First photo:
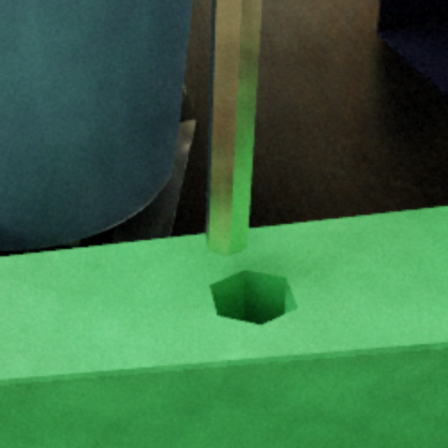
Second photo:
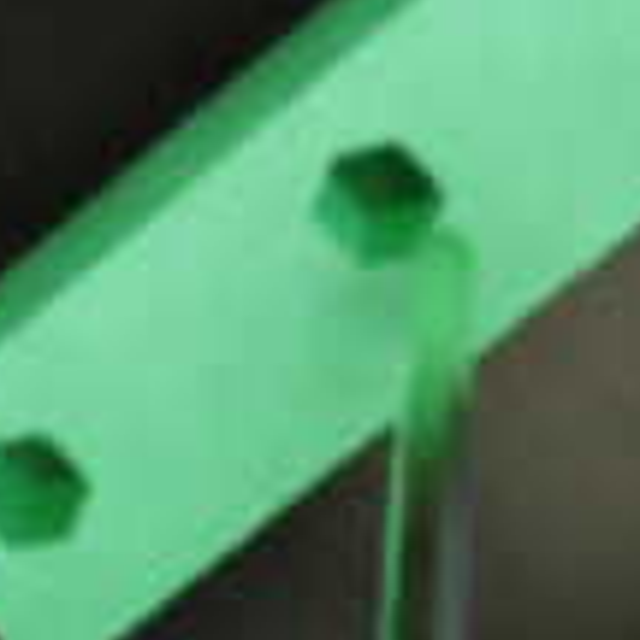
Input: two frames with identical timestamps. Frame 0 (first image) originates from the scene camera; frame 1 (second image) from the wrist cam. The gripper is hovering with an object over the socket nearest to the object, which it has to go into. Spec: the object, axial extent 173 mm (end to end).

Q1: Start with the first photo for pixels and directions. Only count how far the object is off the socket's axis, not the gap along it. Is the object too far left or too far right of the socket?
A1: left

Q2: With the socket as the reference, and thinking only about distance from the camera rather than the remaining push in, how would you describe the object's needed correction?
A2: Closer to the camera

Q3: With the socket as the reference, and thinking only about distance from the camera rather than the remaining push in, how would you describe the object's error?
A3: Further from the camera than the target

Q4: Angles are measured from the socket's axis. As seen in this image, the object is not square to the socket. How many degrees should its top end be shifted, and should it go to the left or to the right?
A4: 4 degrees, to the left

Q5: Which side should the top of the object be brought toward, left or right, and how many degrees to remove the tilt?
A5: Left, 4°

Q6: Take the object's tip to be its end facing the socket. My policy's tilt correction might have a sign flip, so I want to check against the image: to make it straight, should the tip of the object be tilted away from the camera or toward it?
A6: The tip should be tilted away from the camera.

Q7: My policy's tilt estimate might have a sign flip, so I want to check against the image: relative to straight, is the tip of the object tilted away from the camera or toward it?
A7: The tip is tilted toward the camera.

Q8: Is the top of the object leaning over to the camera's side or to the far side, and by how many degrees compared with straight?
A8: To the far side, 3 degrees.
